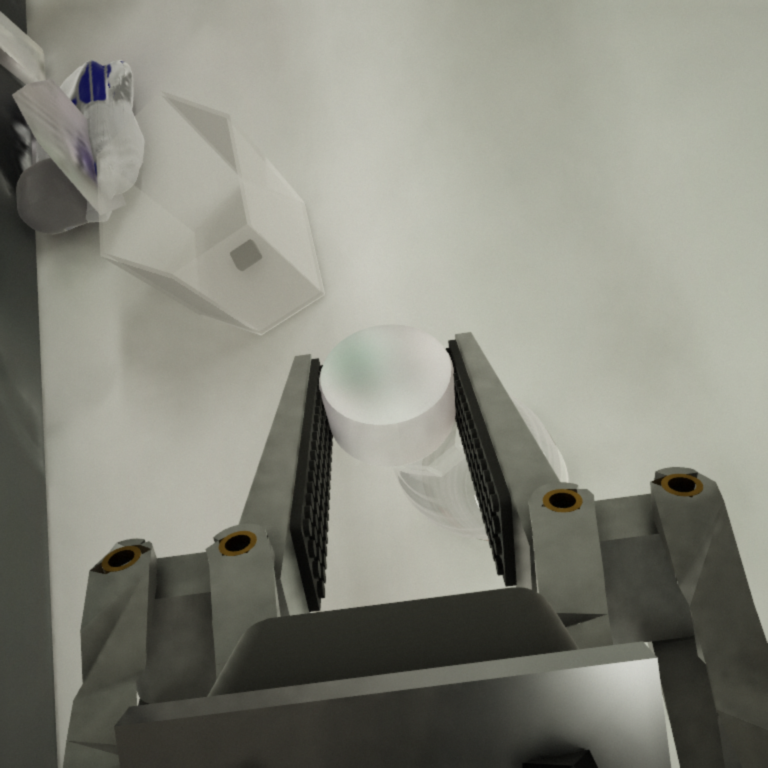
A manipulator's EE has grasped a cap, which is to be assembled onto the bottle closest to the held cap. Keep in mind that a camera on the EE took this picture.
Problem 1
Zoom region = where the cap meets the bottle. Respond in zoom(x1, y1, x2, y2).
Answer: zoom(320, 340, 540, 560)
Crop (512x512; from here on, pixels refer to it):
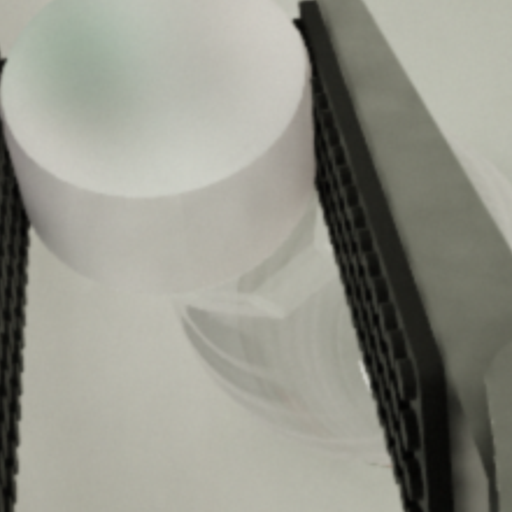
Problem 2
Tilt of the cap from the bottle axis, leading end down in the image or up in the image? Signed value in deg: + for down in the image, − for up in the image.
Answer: 26
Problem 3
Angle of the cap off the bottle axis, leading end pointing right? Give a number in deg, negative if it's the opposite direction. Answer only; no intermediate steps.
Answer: -9
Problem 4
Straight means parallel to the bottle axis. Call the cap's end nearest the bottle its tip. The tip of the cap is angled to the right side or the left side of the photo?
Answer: It is angled to the left side.
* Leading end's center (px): [169, 179]
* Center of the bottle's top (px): [222, 194]
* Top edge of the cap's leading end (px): [174, 69]
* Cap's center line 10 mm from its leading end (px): [160, 123]
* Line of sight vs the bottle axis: 18°
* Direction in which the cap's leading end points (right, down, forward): [0.10, 0.64, 0.76]
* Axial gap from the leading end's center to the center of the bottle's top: 12.0 mm
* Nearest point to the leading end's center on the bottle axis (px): [196, 176]
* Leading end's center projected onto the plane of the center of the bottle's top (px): [197, 197]
